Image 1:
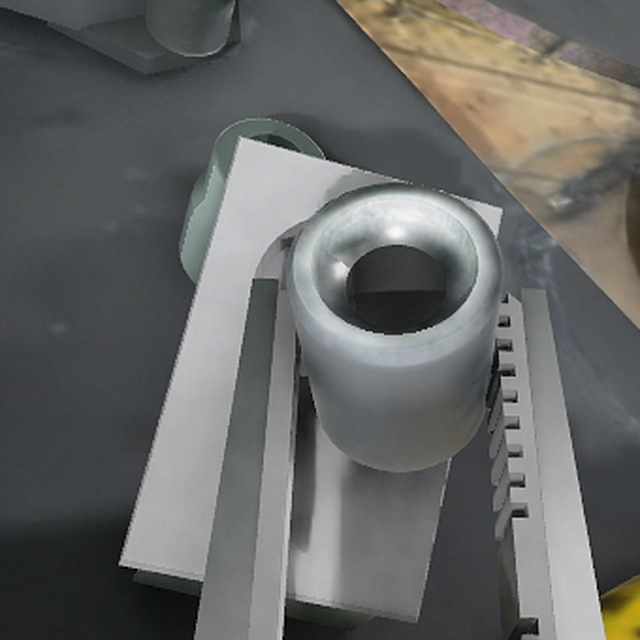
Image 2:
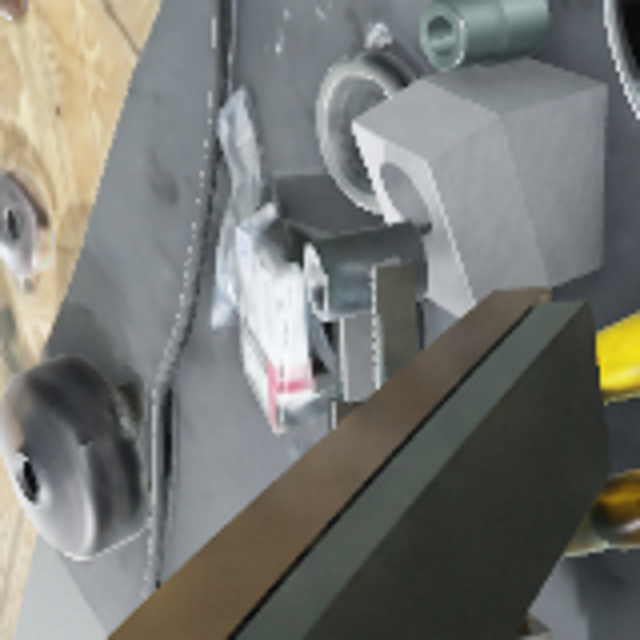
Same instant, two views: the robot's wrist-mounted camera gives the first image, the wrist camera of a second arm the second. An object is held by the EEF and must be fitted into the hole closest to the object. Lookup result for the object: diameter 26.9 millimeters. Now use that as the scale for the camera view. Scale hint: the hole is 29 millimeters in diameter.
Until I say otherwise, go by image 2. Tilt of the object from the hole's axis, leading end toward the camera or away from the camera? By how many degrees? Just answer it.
Toward, 1°
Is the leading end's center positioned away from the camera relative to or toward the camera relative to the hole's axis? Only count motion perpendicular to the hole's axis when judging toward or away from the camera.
Toward
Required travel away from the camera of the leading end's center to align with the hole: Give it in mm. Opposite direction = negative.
2.0
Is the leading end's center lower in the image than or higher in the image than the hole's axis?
Lower
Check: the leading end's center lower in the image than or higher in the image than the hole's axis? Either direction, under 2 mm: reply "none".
Lower
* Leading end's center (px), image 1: (401, 390)
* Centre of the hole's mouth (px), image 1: (339, 298)
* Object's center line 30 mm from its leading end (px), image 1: (396, 283)
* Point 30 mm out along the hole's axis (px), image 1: (357, 248)
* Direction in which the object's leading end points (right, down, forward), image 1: [-0.03, 0.50, 0.86]
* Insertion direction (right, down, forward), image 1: [-0.20, 0.18, 0.96]
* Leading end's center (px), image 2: (414, 259)
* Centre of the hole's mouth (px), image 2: (405, 198)
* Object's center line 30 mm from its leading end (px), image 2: (328, 278)
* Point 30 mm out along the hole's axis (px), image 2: (333, 246)
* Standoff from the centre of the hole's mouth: 9.7 mm
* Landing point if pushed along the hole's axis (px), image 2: (437, 244)
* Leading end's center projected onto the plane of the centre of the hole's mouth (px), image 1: (393, 397)
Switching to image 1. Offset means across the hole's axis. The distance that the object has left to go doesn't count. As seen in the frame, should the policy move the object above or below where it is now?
Above
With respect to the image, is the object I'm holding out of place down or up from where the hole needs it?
down
